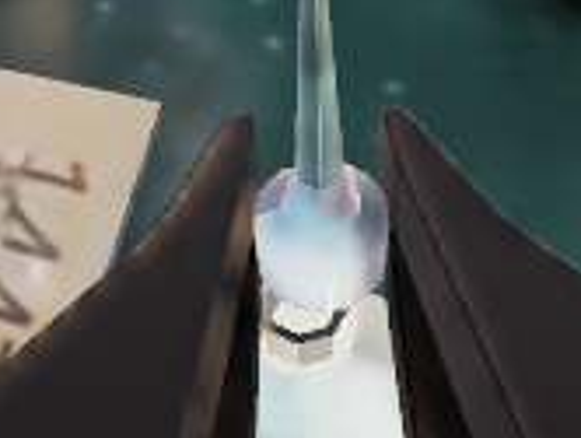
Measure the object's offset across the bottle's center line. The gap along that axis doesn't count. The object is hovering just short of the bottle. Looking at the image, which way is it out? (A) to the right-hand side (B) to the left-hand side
A
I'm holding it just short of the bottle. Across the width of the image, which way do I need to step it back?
To the left.
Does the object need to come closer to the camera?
Yes.
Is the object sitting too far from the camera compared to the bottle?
Yes
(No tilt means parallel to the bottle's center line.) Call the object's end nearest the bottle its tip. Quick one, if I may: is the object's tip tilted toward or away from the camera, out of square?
Toward
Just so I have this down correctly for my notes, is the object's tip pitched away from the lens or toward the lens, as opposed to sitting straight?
Toward
